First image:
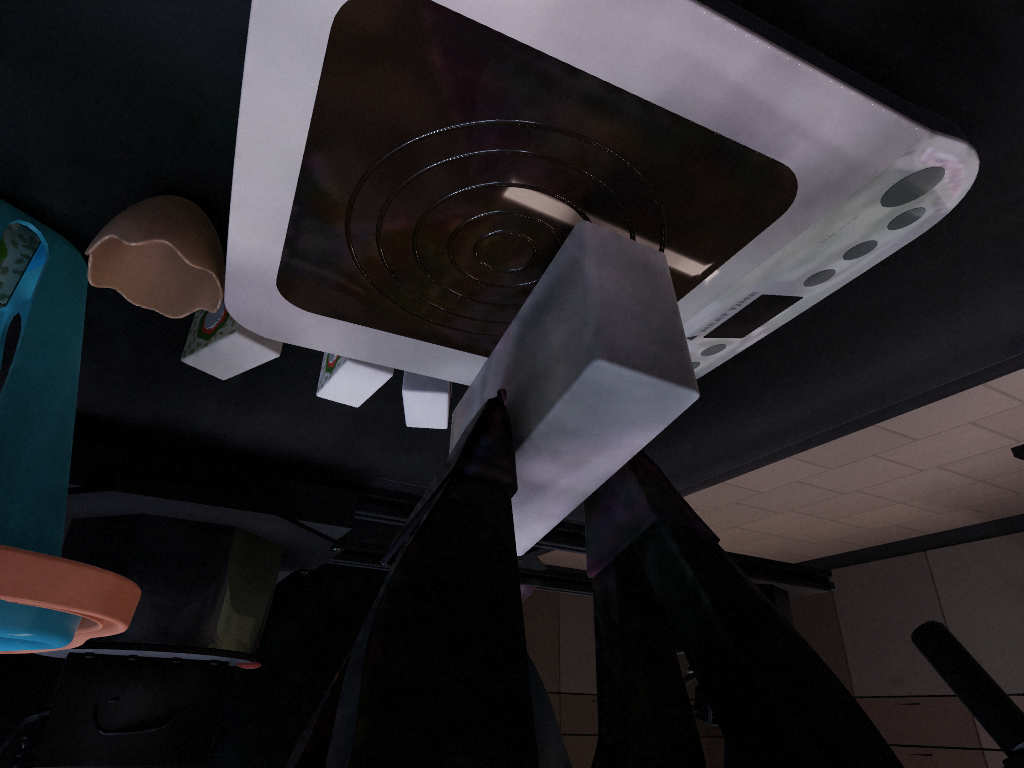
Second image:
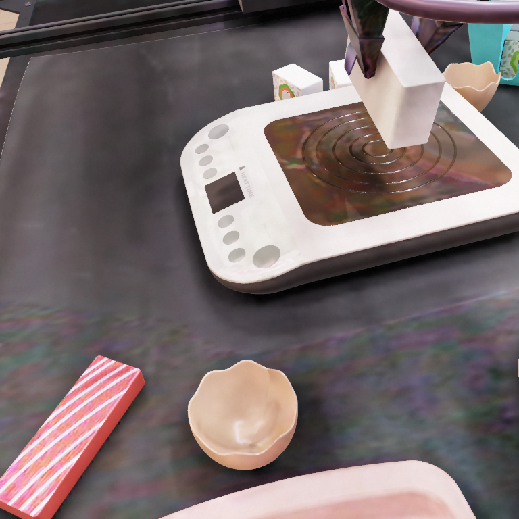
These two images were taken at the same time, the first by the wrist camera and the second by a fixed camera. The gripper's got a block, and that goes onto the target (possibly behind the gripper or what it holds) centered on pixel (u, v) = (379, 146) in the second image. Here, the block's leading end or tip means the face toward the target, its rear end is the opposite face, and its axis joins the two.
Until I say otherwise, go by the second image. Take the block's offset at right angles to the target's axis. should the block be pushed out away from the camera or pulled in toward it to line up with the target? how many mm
pushed out away from the camera, 17 mm

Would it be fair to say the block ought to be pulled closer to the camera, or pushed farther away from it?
pushed

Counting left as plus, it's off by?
-1 mm

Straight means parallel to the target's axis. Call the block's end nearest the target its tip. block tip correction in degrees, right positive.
8

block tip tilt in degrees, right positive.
-8

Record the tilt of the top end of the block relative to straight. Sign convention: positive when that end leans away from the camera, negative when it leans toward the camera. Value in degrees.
-9°
